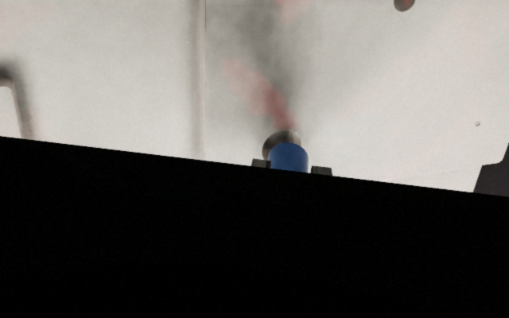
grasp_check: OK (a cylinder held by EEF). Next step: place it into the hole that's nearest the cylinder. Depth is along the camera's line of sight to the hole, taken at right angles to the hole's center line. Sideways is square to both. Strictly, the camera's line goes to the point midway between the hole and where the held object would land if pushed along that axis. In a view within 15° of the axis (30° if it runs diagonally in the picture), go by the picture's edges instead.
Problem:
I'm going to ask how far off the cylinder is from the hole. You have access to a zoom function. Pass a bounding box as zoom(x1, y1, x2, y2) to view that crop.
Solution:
zoom(240, 120, 340, 220)
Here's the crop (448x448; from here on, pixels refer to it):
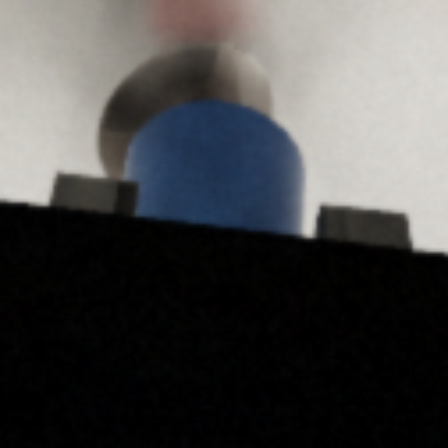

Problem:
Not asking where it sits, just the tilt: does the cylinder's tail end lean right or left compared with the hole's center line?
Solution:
Left
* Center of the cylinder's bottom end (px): x=216, y=168
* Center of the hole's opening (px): x=187, y=125
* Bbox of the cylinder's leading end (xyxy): [127, 96, 305, 236]
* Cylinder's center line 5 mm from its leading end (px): x=212, y=205
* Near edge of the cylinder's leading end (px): x=174, y=102
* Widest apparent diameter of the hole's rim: 186 px
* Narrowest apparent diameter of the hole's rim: 147 px
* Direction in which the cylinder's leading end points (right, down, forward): [0.11, -0.64, 0.76]
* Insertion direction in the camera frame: [-0.31, -0.52, 0.80]
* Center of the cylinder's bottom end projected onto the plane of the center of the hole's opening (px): x=188, y=128
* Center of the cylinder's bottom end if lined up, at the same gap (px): x=214, y=165
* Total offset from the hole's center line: 0.4 mm
